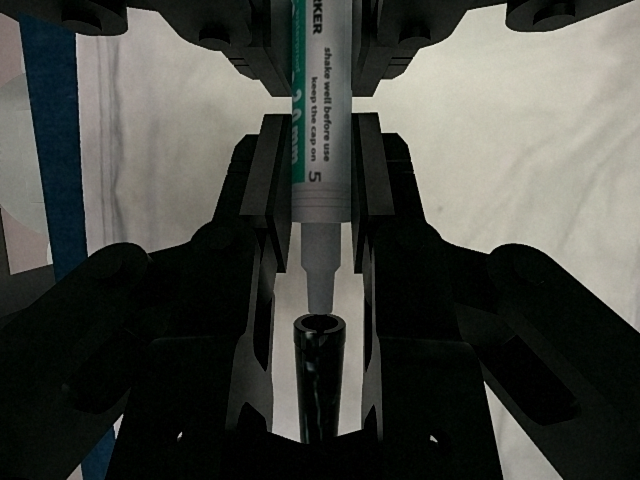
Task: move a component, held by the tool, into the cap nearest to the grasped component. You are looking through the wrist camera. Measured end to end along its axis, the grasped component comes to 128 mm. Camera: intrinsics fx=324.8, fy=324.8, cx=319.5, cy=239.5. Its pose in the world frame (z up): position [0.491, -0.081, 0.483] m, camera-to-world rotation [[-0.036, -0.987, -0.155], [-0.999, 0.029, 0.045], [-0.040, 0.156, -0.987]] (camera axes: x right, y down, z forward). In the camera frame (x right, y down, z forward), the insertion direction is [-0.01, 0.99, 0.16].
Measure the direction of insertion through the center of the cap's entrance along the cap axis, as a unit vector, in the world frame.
[-1.00, 0.04, 0.00]
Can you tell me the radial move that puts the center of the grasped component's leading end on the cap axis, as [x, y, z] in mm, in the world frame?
[0.0, 0.5, -9.7]
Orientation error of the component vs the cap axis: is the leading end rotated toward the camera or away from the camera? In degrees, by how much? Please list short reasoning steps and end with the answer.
If it were straight, the component would be seen about 65° from end-on
It's seen about 71° from end-on
Its back end leans 71 - 65 = 6° away from the camera, so its leading end points toward the camera
Final answer: Toward, 6°
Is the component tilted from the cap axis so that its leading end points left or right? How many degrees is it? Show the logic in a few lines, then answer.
Leading end at [320, 334]
50 mm back along its center line: [321, 155]
If it were straight, that would be at [321, 151]
The difference has a component of 0.2 px left
At about 3.76 px/mm, that's 0.2 / 3.76 = 0.1 mm
Its back end leans asin(0.1 / 50) = 0° that way
Final answer: 0°
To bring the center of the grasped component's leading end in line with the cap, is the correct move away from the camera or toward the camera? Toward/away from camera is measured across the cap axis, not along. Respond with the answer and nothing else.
Away
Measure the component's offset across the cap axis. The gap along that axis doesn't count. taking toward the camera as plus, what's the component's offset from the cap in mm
+9.7 mm
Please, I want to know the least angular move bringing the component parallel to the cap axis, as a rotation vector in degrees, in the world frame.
[0, -6, 0]
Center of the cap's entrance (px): [319, 322]
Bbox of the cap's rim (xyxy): [301, 315, 338, 330]
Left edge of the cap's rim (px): [301, 322]
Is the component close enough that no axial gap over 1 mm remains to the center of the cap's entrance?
Yes
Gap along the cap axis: 0.6 mm
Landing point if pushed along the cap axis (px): [320, 336]
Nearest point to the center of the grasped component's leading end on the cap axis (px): [319, 320]
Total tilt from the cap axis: 6°
